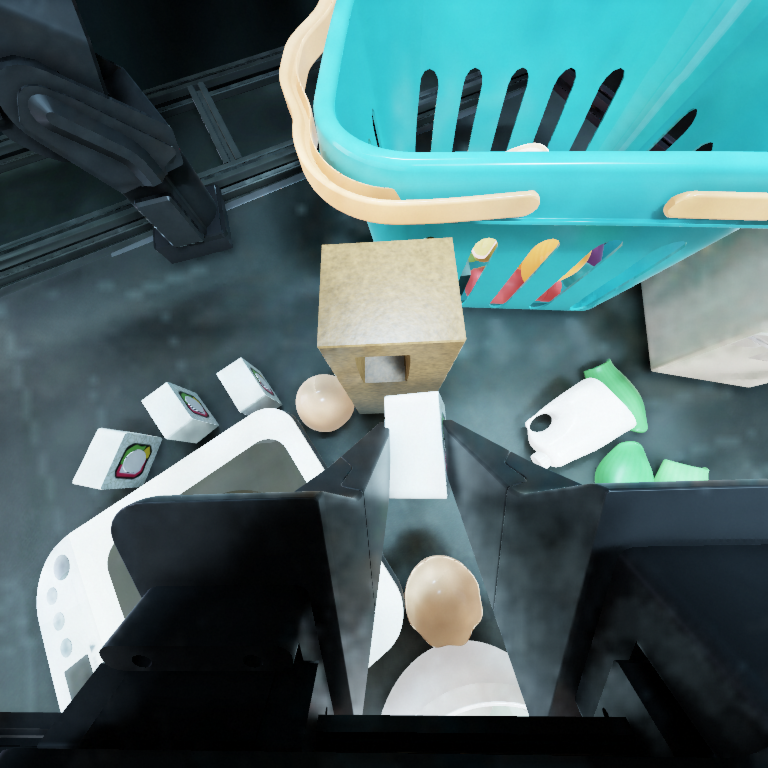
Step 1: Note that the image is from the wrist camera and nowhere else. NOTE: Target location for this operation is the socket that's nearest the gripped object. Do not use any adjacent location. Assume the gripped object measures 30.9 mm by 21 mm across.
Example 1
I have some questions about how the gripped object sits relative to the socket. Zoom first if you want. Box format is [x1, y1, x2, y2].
[340, 270, 590, 520]
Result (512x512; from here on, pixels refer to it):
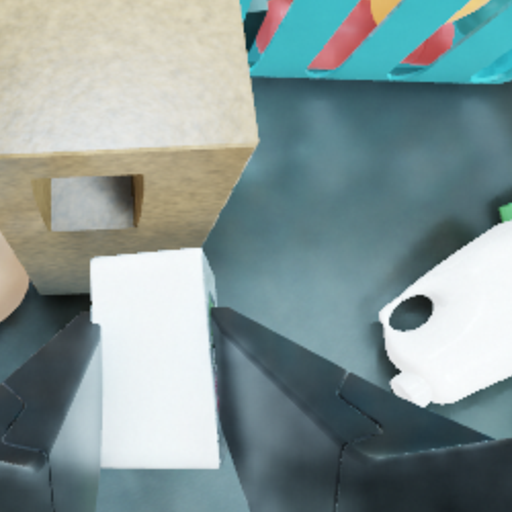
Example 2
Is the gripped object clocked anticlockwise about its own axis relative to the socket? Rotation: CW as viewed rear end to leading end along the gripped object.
yes
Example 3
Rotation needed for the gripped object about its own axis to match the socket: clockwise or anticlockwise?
clockwise
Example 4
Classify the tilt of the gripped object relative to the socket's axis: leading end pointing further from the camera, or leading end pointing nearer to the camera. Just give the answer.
nearer
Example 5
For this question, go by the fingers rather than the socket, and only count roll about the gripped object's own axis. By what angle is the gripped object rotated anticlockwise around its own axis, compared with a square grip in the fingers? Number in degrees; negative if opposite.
13
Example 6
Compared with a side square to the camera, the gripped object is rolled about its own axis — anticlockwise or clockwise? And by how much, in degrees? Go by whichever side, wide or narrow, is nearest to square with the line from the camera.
anticlockwise, 9 degrees
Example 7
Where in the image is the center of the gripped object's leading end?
(158, 266)
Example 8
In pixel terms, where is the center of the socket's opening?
(90, 206)
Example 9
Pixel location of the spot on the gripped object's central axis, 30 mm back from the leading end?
(168, 422)
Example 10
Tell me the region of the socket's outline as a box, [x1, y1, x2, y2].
[27, 173, 146, 231]
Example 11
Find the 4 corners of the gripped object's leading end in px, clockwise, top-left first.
(89, 256), (200, 245), (214, 275), (126, 282)
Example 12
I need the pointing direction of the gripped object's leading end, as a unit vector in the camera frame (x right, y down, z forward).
[-0.03, -0.97, 0.26]
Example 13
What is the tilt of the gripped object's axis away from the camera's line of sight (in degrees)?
79 degrees
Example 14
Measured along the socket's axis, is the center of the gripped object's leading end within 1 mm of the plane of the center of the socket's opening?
no
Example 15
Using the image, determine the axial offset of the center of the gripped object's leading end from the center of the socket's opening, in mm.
14.8 mm
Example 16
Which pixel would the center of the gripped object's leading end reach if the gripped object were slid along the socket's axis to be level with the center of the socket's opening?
(153, 198)
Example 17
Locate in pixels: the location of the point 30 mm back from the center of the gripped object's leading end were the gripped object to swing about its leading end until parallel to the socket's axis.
(169, 422)
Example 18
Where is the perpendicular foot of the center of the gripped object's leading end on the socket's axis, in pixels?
(92, 273)
